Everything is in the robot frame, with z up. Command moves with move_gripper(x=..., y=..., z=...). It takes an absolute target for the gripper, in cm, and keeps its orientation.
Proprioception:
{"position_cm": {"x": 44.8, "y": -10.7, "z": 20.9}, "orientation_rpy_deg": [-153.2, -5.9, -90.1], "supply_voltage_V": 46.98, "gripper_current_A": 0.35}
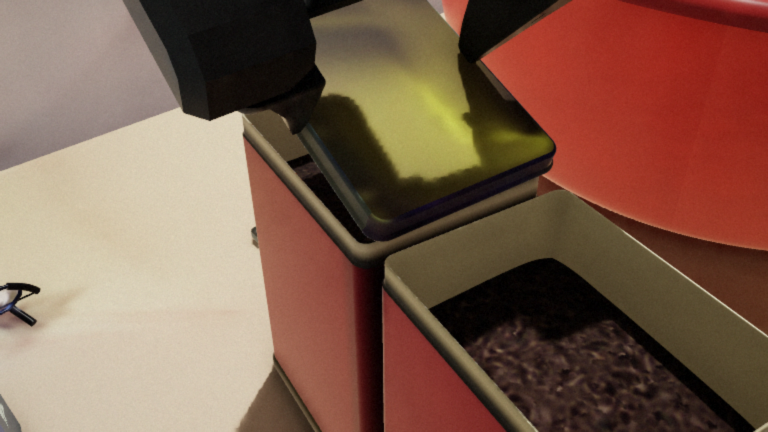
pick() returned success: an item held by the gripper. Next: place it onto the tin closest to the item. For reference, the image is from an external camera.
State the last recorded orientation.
[-153.2, -5.9, -90.1]
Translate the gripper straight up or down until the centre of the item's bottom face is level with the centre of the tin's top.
move_gripper(x=44.8, y=-10.7, z=18.8)
